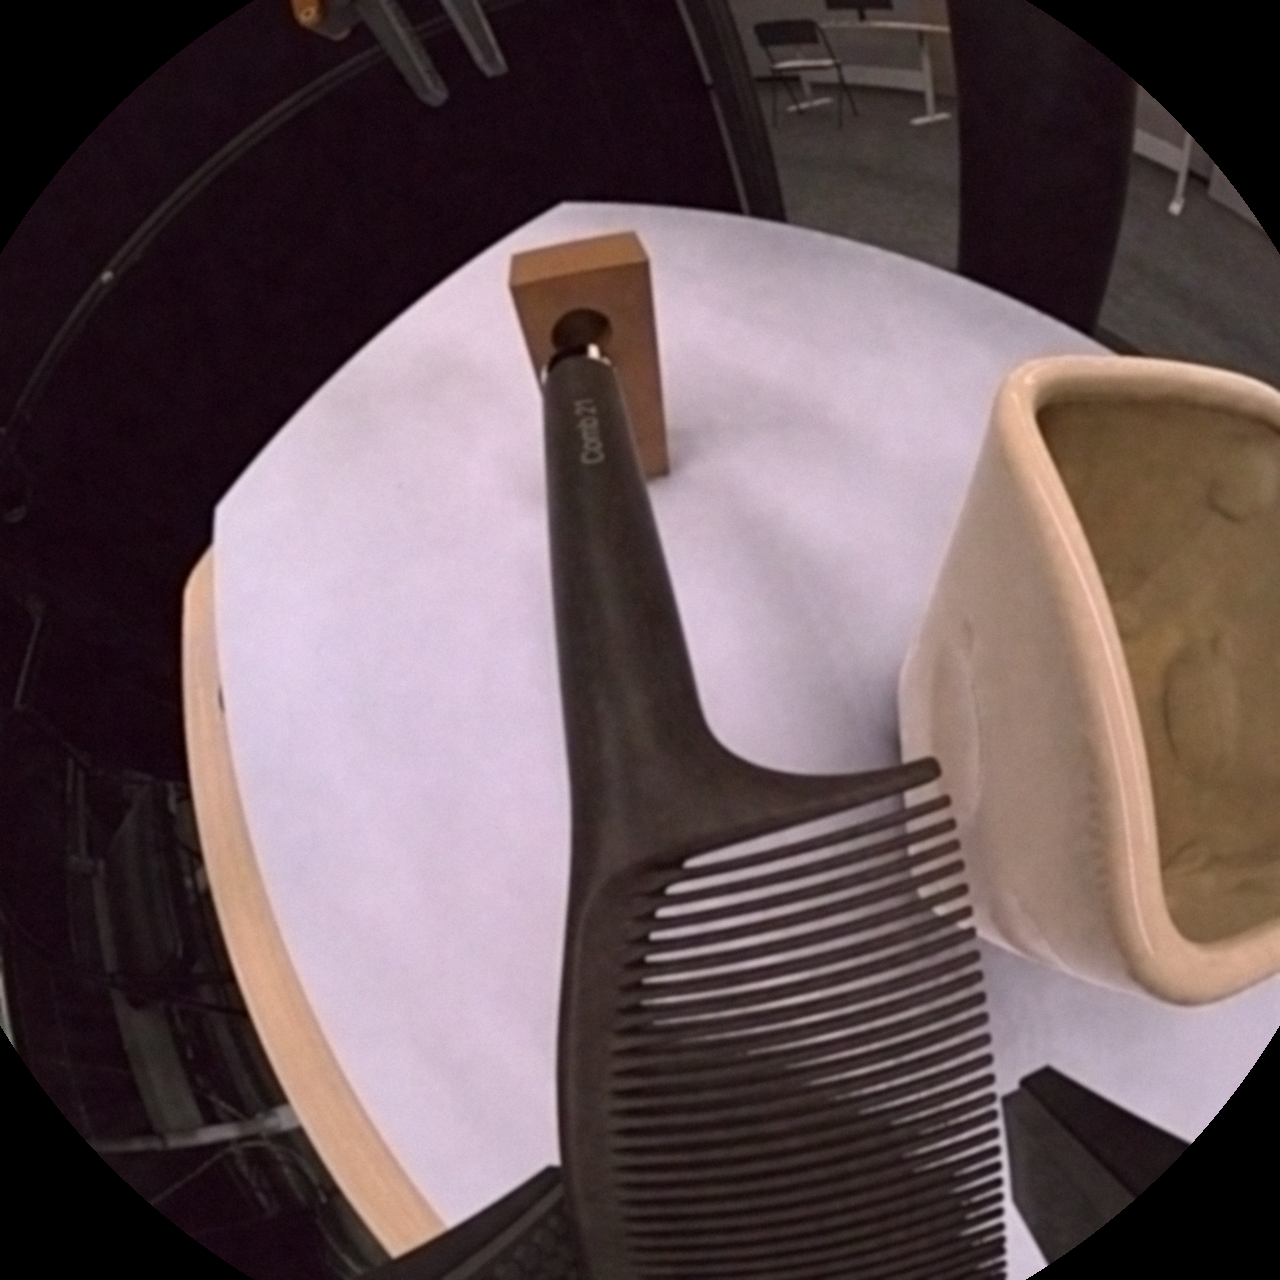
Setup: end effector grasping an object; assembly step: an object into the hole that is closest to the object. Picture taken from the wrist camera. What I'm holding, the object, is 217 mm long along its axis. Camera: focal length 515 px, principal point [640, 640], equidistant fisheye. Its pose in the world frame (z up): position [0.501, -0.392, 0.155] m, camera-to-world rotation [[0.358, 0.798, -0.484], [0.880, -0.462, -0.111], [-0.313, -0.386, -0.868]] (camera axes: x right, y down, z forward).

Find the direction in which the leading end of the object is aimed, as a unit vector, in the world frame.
[-0.98, 0.19, -0.08]
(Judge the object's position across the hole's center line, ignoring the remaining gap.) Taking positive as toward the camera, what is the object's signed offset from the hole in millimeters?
+7.2 mm
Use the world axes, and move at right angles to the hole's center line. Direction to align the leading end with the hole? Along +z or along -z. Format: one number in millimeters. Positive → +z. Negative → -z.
-7.6
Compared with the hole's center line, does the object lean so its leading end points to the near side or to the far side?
far side
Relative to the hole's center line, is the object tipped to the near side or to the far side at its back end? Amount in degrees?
5° to the near side
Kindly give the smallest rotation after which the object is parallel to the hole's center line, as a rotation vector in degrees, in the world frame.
[1, 4, -2]
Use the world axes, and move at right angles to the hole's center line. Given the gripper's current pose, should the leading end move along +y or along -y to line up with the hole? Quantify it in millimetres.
0.4 mm +y
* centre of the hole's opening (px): [581, 334]
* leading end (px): [578, 373]
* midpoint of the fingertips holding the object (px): [803, 1197]
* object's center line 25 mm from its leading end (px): [586, 425]
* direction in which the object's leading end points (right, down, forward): [-0.16, -0.84, 0.52]
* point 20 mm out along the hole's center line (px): [586, 367]
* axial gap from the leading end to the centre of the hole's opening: 33.6 mm
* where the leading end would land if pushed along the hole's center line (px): [570, 316]
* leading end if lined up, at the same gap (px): [591, 393]
